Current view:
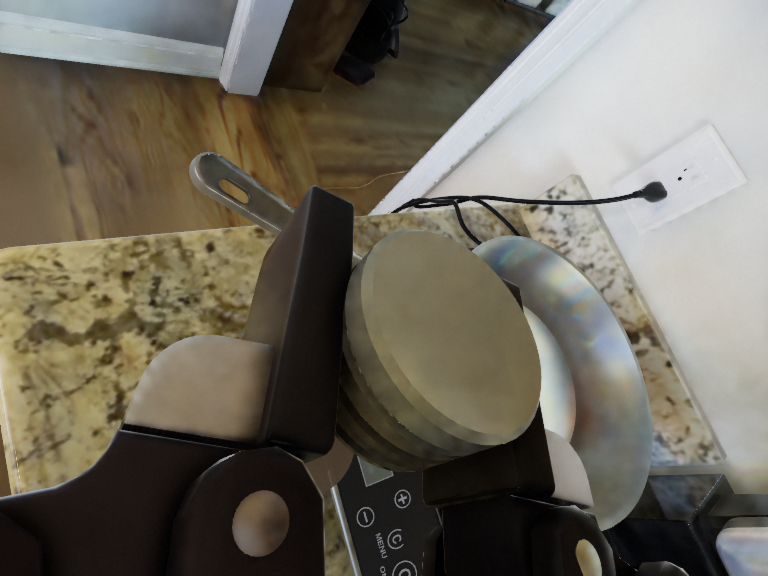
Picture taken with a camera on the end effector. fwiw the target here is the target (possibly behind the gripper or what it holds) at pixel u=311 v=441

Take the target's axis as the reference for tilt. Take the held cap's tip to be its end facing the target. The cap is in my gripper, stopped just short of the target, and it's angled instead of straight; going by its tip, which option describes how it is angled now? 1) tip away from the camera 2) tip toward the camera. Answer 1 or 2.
2

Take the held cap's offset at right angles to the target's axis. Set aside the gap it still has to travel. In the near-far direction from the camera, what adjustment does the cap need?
Move it farther from the camera.

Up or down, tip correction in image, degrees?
Up 7°

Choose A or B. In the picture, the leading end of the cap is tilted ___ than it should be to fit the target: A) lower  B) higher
A

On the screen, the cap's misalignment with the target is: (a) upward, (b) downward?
(a) upward
